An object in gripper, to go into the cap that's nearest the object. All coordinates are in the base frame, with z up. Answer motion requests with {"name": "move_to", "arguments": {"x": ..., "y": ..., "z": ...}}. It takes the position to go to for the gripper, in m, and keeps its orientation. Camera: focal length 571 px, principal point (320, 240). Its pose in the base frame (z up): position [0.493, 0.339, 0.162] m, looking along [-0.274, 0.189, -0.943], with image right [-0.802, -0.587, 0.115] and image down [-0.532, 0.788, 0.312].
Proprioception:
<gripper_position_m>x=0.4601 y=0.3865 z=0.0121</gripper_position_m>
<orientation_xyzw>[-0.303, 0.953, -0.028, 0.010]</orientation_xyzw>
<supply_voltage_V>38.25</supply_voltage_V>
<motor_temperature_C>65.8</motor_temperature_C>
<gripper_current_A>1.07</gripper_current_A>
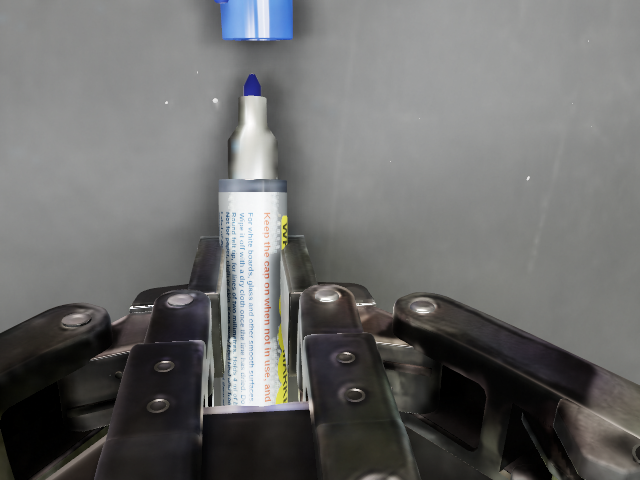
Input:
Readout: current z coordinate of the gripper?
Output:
0.0121 m
